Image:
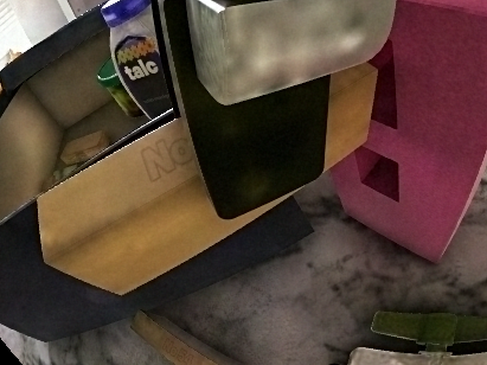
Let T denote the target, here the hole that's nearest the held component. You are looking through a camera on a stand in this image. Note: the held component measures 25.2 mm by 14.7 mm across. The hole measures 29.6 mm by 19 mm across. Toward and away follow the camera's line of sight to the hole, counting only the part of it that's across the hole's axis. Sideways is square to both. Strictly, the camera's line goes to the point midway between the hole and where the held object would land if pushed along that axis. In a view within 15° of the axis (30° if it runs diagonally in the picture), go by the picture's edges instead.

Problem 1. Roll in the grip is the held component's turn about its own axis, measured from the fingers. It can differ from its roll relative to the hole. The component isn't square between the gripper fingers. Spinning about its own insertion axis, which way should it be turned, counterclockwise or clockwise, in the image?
counterclockwise
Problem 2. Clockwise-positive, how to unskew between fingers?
-9°
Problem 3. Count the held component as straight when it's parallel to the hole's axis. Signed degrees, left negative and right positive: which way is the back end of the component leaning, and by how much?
-12°
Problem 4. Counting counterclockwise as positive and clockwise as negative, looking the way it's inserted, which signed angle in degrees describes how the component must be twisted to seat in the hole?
10°
